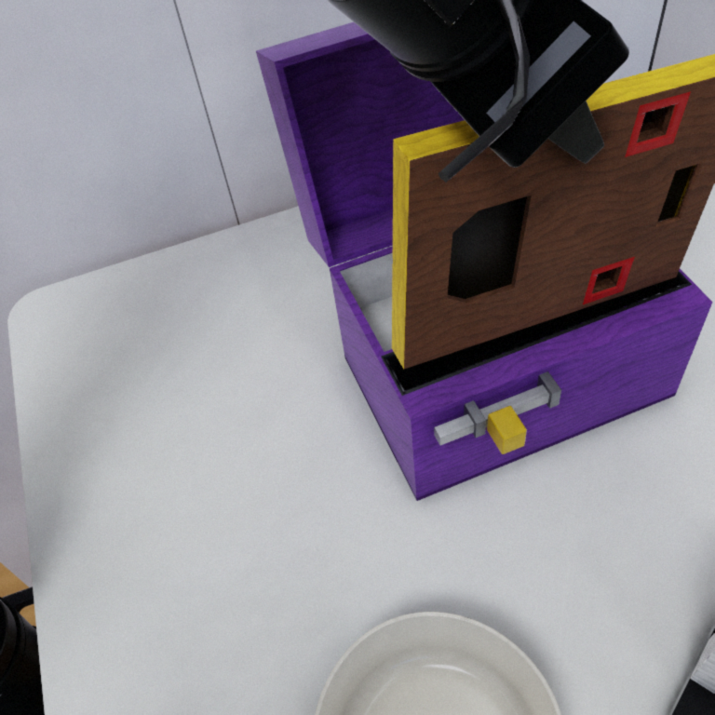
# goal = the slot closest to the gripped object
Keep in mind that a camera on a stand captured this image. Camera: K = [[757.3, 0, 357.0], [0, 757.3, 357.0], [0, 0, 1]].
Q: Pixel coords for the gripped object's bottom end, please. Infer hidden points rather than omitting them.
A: (538,311)

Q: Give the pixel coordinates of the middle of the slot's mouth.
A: (537,319)

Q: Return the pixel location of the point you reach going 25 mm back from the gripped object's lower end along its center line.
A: (546,279)

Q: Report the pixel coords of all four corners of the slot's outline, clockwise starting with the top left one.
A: (383,357), (660,253), (687,282), (402,391)

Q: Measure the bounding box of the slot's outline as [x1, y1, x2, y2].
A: [383, 253, 687, 391]

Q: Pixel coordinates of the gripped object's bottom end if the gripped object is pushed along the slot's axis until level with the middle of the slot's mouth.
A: (536,326)

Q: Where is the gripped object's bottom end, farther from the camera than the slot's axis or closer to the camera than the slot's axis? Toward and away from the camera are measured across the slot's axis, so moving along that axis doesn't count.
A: closer

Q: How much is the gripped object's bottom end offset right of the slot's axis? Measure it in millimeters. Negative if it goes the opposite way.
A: 0

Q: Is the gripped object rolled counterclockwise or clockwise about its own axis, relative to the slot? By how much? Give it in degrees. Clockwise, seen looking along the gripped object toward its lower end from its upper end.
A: 1° counterclockwise

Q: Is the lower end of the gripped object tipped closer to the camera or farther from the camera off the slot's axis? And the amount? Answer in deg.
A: 2° closer

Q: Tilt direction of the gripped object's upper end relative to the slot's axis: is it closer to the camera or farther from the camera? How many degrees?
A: 2° farther

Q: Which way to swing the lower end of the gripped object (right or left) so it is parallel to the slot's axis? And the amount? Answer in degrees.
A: 3° right

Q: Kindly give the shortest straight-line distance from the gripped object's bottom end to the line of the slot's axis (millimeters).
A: 5
